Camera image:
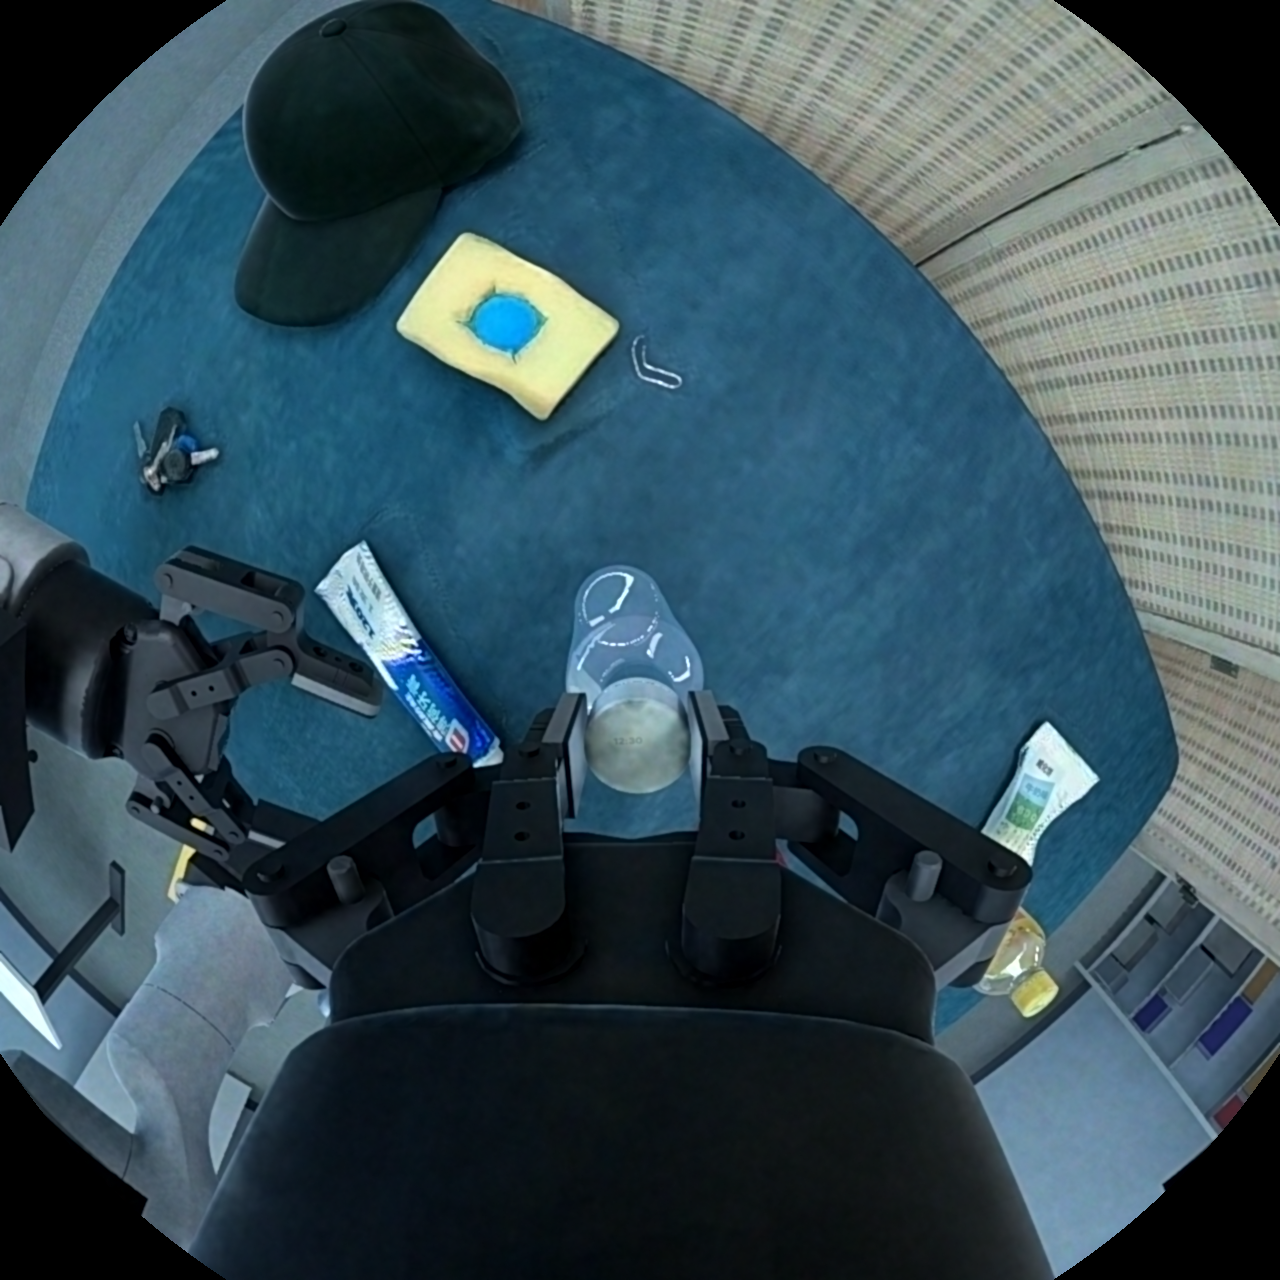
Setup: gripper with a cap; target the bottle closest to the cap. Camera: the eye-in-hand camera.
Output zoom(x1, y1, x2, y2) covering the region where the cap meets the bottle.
zoom(560, 640, 710, 790)
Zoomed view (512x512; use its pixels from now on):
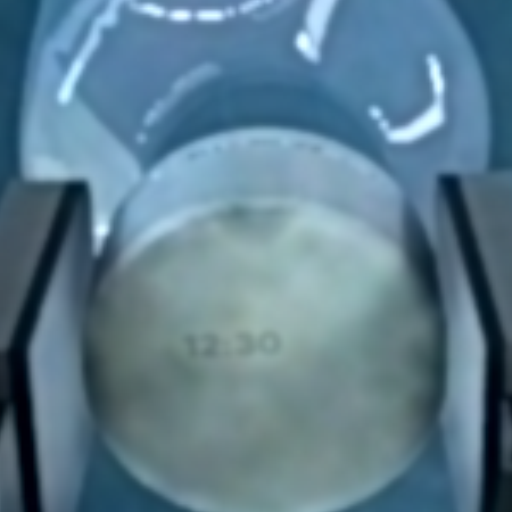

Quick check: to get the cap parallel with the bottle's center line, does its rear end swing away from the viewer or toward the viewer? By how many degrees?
0 degrees

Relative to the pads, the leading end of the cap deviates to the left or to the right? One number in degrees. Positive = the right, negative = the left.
0

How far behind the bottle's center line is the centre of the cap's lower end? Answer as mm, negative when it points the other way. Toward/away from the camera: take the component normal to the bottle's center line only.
-3

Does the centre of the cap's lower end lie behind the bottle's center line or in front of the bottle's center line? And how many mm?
3 mm in front

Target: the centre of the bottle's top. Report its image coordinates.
x=276, y=239

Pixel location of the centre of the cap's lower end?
x=266, y=285

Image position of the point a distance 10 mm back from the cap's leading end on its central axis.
x=264, y=334

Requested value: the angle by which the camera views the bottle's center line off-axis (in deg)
24

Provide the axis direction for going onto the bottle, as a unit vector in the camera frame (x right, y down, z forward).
[-0.07, -0.27, 0.96]

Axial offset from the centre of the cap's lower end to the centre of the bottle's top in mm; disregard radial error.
16 mm

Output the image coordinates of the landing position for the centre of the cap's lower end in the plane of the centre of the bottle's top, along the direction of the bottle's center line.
x=255, y=218

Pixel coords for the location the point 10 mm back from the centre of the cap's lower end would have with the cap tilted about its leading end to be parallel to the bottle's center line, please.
x=274, y=333
